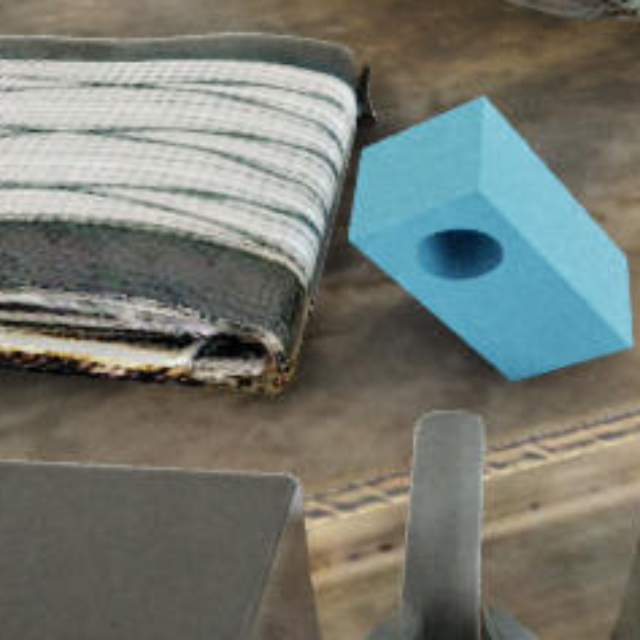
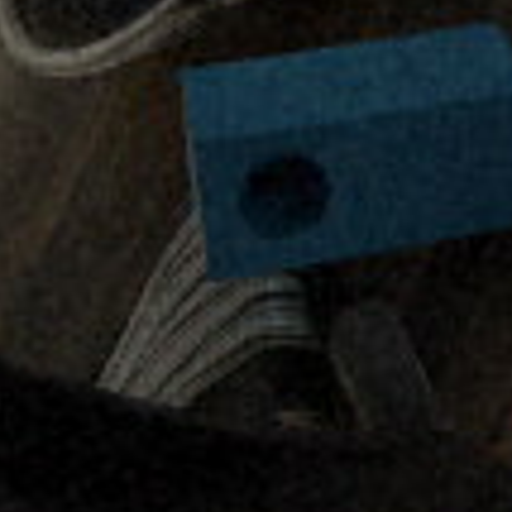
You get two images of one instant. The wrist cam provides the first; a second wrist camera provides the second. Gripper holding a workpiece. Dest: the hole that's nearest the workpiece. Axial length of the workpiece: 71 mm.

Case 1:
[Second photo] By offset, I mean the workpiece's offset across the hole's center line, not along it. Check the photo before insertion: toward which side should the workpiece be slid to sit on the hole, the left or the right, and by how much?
The left, 4.9 mm
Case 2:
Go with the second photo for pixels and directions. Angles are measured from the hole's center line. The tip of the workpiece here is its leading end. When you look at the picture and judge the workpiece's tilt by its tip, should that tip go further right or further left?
The tip should go further right.
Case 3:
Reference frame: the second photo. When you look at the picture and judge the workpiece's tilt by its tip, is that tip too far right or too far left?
The tip is too far left.
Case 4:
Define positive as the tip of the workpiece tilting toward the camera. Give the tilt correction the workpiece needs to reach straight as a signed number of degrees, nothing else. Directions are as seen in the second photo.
-6.3
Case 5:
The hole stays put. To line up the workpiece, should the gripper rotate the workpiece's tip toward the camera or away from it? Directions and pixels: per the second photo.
Rotate the tip 6.3° away from the camera.
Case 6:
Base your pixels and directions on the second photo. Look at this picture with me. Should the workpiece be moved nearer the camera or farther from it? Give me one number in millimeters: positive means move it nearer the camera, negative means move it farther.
+4.5 mm
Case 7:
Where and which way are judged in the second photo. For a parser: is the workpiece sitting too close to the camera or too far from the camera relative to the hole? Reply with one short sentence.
It is too far from the camera.
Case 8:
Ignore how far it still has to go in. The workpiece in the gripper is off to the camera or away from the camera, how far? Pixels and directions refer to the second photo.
Away from the camera, 4.5 mm.
